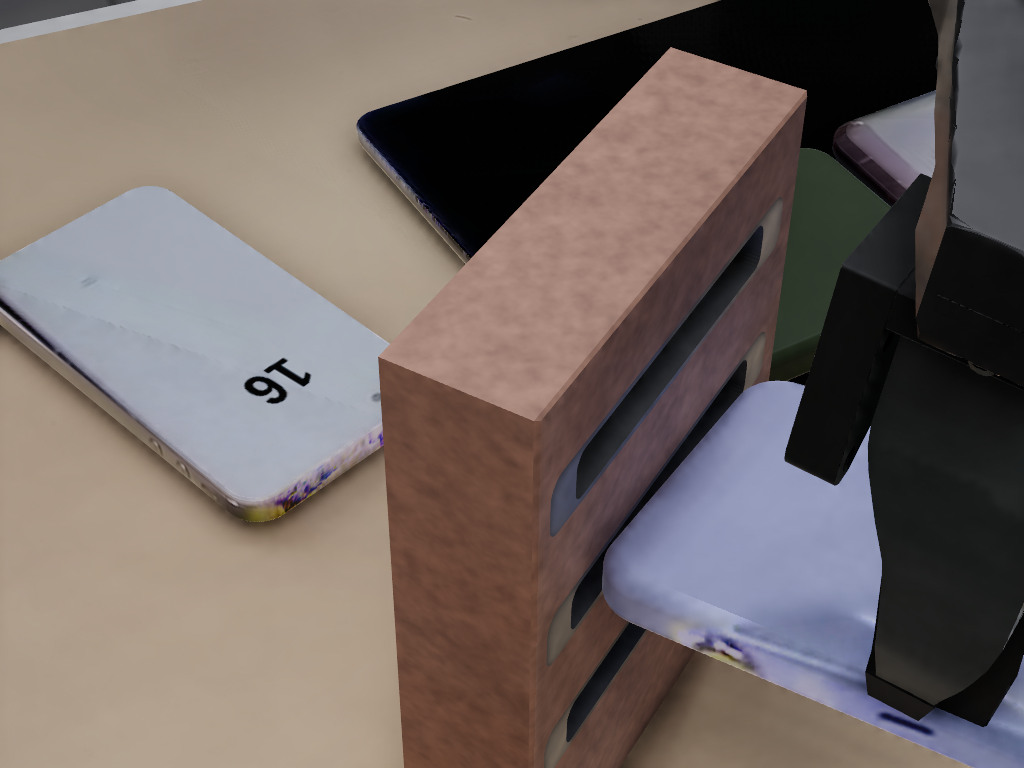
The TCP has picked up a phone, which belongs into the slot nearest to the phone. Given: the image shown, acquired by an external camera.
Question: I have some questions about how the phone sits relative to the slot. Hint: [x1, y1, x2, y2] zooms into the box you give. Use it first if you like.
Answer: [430, 190, 940, 700]
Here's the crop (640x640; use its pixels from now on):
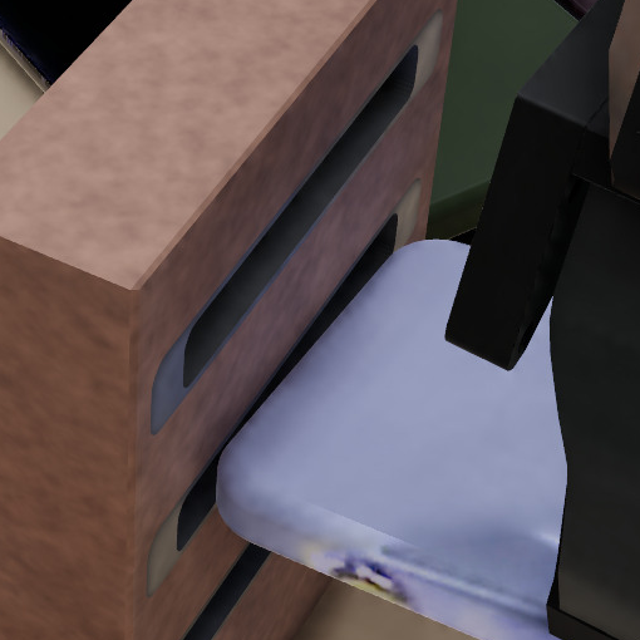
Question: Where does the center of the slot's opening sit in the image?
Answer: (294, 371)
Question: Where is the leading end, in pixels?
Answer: (308, 361)
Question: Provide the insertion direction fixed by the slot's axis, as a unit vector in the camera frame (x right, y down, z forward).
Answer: [-0.86, -0.35, 0.37]
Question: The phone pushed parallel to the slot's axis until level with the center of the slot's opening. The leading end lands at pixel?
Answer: (296, 356)
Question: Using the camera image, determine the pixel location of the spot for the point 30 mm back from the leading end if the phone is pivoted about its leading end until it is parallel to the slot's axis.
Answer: (508, 444)
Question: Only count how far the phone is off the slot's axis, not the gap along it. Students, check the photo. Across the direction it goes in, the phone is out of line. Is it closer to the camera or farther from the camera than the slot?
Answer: Closer
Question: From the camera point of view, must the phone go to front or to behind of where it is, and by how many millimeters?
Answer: To behind, 1.5 mm
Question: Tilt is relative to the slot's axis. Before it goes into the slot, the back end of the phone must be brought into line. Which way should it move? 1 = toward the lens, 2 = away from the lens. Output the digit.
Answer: 2
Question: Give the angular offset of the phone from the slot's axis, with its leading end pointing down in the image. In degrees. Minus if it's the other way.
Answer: 1.4
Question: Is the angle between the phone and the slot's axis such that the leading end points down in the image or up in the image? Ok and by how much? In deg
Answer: down, 1.4°
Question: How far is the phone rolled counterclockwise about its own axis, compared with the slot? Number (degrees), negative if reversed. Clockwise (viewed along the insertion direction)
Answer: -6.3
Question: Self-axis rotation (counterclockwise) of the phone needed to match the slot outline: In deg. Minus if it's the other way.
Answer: 6.3
